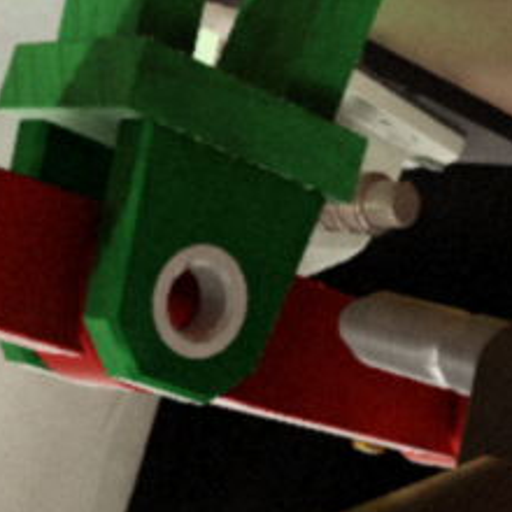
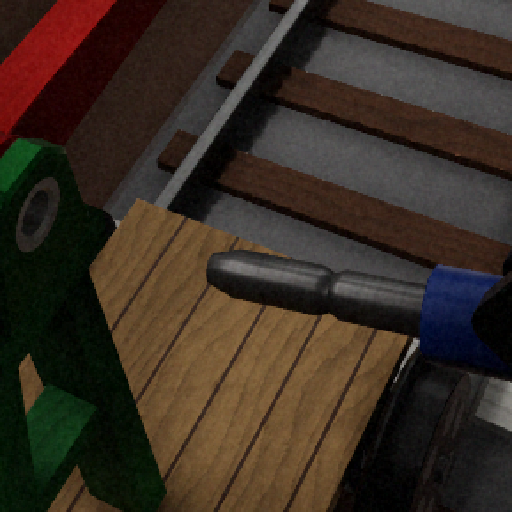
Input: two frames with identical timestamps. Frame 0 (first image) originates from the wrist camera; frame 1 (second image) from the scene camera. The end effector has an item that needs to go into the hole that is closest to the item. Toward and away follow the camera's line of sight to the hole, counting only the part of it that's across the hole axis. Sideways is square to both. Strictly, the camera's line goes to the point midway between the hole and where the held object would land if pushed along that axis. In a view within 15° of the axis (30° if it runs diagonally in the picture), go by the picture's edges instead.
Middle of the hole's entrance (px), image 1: (200, 301)
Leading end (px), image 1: (359, 322)
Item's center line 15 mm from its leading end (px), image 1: (444, 346)
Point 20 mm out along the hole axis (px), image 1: (317, 312)
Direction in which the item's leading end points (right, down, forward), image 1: [-0.59, -0.04, 0.81]
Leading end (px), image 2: (211, 268)
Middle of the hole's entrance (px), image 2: (37, 214)
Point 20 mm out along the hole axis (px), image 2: (149, 260)
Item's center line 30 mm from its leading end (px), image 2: (419, 310)
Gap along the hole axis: 29.3 mm
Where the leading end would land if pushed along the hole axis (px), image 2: (43, 200)
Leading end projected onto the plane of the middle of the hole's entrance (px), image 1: (182, 306)
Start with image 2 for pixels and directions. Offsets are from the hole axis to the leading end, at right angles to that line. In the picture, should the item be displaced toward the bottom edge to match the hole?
Yes
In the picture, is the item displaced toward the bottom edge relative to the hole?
No
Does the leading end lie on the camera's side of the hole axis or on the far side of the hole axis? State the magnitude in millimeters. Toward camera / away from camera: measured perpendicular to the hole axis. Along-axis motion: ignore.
Far side, 0.2 mm
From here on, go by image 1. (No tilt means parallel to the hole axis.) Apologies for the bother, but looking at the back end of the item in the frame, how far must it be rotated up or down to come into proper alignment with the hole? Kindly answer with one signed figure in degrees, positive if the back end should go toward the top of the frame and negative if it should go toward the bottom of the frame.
+5°
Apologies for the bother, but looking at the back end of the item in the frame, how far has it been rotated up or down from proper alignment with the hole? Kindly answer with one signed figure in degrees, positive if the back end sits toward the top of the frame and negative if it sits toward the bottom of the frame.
-5°
